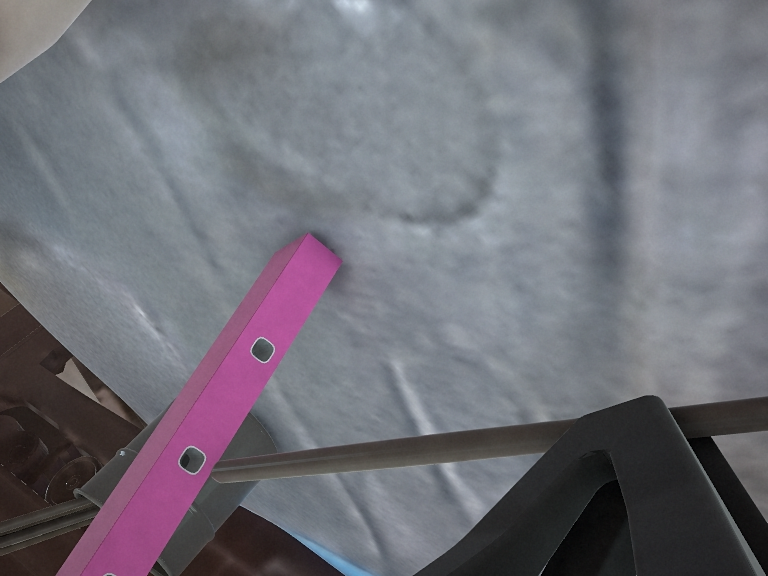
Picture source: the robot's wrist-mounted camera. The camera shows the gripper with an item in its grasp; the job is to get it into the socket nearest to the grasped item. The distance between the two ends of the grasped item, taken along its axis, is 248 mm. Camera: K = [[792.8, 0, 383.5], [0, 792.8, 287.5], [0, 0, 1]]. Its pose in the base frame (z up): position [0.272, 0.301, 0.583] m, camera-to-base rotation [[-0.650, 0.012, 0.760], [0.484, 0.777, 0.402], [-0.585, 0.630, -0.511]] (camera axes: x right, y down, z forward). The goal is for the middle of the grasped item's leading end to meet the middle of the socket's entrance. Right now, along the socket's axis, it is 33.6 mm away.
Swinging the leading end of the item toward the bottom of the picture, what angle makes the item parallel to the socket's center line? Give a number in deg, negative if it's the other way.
-2

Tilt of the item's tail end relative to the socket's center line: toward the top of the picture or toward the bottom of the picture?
Up

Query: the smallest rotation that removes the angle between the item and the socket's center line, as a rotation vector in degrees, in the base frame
[-2, 7, 4]

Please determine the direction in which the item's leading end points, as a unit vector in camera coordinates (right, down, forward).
[-0.63, 0.22, 0.75]

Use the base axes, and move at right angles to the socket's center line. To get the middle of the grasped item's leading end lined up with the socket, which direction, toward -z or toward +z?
-z

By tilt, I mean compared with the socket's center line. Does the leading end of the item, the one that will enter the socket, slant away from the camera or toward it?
toward

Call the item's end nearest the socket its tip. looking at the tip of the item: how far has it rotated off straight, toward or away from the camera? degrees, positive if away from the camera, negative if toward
-8°

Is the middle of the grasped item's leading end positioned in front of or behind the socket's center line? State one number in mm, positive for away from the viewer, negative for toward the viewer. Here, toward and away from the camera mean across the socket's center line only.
-2.4

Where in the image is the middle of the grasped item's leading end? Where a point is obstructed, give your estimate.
(219, 472)

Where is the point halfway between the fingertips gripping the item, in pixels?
(641, 424)

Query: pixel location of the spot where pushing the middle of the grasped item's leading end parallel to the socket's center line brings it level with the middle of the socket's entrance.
(185, 473)

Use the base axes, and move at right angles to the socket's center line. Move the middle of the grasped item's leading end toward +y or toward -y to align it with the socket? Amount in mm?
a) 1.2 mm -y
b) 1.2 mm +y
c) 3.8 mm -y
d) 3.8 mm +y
a

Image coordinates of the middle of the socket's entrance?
(192, 460)

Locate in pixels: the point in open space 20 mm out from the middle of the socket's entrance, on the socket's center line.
(212, 458)

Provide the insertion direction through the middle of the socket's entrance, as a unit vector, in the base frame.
[0.97, 0.25, 0.00]
